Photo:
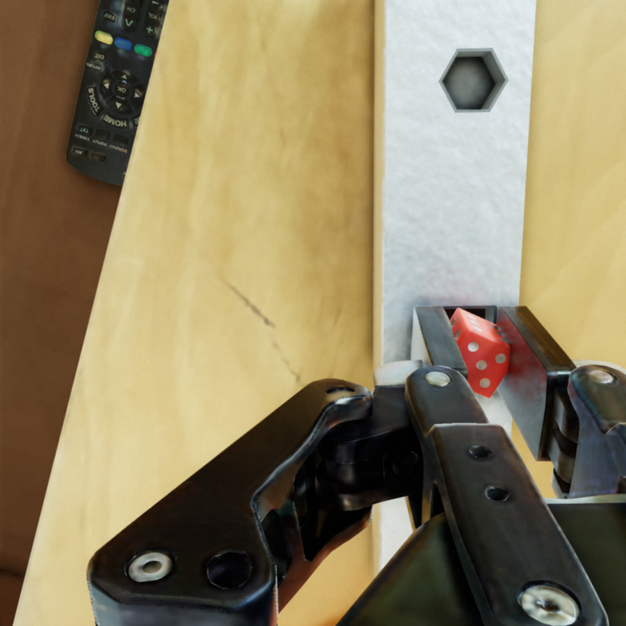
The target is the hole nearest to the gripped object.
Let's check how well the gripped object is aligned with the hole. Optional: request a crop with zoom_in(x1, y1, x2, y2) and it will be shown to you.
zoom_in(400, 290, 510, 400)
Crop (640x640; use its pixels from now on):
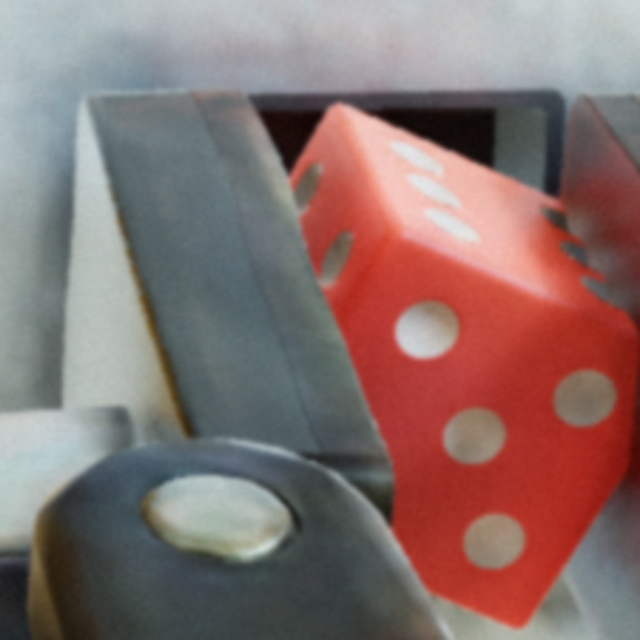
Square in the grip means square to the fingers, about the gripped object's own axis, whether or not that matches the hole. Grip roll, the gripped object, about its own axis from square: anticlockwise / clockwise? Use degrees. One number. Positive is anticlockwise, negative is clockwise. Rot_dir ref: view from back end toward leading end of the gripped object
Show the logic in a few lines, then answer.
Across its leading end, its midline runs from [315, 422] to [474, 159]
Square in the fingers, that would run from [384, 435] to [404, 145]
So it's rolled about 26° clockwise
Answer: -26
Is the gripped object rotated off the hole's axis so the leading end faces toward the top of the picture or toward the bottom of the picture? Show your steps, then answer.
Leading end at [394, 292]
10 mm back along its center line: [440, 392]
If it were straight, that would be at [449, 358]
The difference has a component of 34.7 px toward the bottom of the picture
At about 22.88 px/mm, that's 34.7 / 22.88 = 1.5 mm
Its back end leans asin(1.5 / 10) = 9° that way, so its leading end points toward the top of the picture
Answer: Up
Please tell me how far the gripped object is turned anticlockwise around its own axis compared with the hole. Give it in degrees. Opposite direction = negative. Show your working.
Across its leading end, its midline runs from [315, 422] to [474, 159]
Matched to the hole, that would run from [383, 435] to [405, 145]
So it's rolled about 25° clockwise
Answer: -25
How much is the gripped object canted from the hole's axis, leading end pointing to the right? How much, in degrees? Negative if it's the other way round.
2
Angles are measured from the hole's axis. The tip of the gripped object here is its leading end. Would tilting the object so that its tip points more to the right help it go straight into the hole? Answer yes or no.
no
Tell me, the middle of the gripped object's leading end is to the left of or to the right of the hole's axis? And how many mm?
Right, 0.3 mm
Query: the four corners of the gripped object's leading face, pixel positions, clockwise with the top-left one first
[331, 95], [615, 222], [453, 482], [176, 362]
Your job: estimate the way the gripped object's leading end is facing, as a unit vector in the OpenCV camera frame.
[0.03, -0.38, 0.93]
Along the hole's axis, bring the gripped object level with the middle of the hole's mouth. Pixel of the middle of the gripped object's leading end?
[378, 274]
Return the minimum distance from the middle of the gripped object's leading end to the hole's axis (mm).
0.3 mm
